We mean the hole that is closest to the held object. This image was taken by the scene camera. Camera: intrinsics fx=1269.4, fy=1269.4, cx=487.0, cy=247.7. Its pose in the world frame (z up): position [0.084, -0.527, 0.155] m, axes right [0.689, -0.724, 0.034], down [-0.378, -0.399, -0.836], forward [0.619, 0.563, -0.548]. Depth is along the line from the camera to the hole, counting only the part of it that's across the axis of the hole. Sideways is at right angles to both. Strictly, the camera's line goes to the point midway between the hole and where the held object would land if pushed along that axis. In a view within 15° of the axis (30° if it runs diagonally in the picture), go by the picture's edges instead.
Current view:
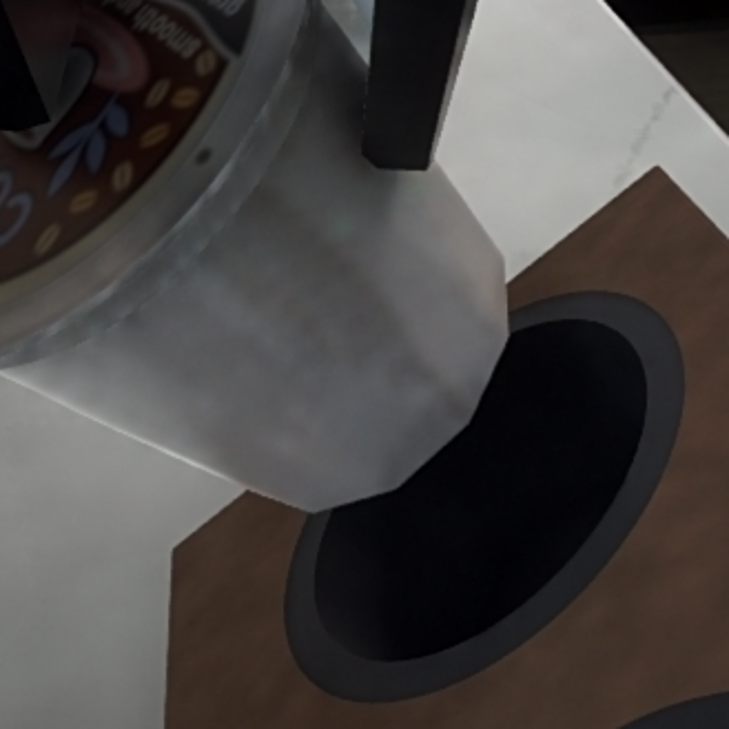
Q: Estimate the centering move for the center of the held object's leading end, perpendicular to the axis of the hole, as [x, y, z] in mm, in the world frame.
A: [-2.5, -3.5, 0.8]

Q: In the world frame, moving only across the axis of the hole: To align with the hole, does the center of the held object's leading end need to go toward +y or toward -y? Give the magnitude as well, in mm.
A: -y, 4 mm

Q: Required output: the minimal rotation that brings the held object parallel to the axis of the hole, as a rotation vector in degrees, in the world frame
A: [-15, 6, -12]

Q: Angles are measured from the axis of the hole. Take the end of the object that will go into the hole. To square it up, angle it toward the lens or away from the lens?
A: Toward the lens

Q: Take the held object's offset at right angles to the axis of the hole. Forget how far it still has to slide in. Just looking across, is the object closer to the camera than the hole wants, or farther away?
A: farther away

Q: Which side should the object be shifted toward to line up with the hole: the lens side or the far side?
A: the lens side

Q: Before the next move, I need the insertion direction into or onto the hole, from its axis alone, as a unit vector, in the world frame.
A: [0.42, -0.46, -0.78]

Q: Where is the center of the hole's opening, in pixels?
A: (472, 475)

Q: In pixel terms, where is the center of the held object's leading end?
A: (362, 350)

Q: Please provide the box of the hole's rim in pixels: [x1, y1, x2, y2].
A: [314, 319, 646, 661]

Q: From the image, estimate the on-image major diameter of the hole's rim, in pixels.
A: 419 px

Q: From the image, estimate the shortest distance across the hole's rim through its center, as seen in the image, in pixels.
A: 226 px

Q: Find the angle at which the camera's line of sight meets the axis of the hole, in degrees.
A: 58 deg

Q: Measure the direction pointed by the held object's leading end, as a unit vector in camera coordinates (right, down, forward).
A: [0.48, 0.52, 0.71]

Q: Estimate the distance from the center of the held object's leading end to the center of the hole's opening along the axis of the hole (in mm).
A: 18 mm

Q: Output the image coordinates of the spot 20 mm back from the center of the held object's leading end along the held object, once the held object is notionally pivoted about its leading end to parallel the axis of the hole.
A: (235, 222)

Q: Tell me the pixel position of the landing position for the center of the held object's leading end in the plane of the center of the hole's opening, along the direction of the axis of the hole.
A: (465, 454)
